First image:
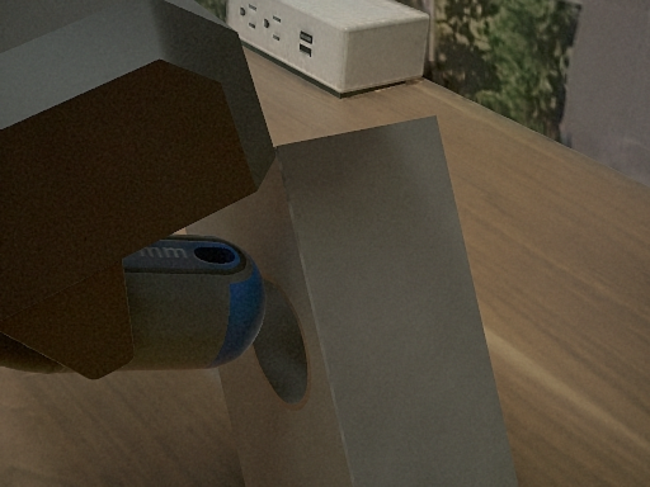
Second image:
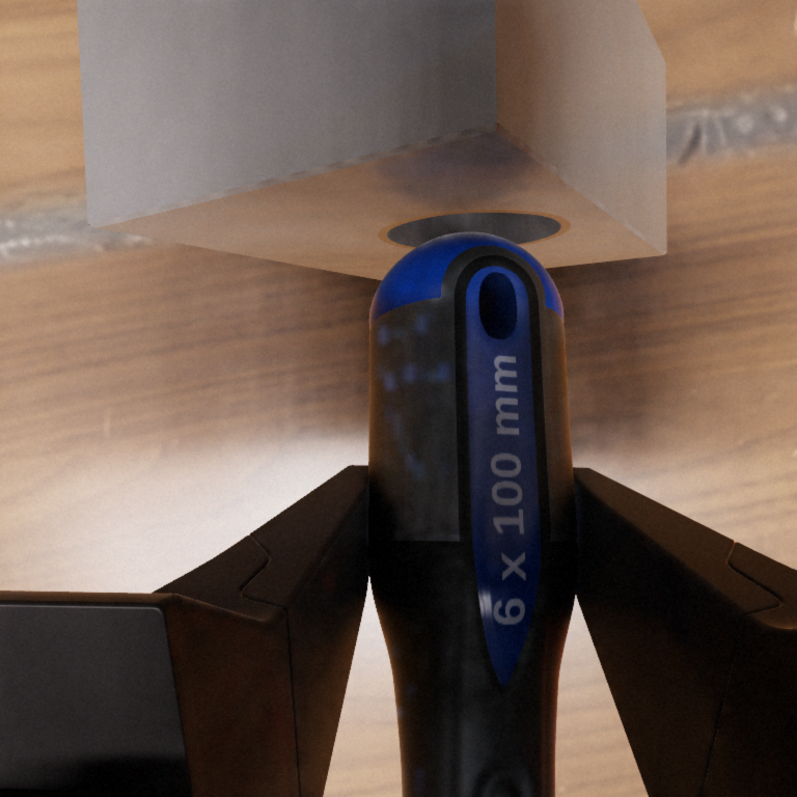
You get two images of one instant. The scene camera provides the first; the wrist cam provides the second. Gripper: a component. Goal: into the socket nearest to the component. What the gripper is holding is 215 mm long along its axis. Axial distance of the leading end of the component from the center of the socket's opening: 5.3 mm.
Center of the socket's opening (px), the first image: (276, 341)
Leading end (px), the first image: (253, 302)
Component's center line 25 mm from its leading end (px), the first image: (166, 301)
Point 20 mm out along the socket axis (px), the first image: (207, 362)
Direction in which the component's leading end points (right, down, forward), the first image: [0.83, 0.05, 0.56]
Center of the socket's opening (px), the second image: (472, 233)
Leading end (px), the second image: (463, 248)
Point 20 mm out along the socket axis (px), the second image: (474, 332)
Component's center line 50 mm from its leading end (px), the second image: (470, 527)
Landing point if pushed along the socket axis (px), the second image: (462, 219)
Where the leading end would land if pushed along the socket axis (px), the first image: (271, 297)
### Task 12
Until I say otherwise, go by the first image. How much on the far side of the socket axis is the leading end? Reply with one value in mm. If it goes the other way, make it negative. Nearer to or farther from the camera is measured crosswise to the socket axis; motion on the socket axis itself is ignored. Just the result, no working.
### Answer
-5.3
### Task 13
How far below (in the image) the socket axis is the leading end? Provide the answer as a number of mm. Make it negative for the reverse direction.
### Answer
-11.6
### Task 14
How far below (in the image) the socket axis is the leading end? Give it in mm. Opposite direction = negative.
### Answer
-11.6
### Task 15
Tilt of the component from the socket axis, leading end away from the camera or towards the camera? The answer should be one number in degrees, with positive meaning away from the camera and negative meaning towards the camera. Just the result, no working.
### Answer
+9
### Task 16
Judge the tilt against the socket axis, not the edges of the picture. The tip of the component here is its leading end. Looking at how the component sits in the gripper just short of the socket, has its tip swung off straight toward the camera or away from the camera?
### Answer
Its tip has swung 9° away from the camera.
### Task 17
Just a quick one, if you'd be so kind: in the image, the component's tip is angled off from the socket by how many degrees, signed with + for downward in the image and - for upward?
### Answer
+14°
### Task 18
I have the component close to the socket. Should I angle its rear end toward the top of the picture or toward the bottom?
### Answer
Bottom
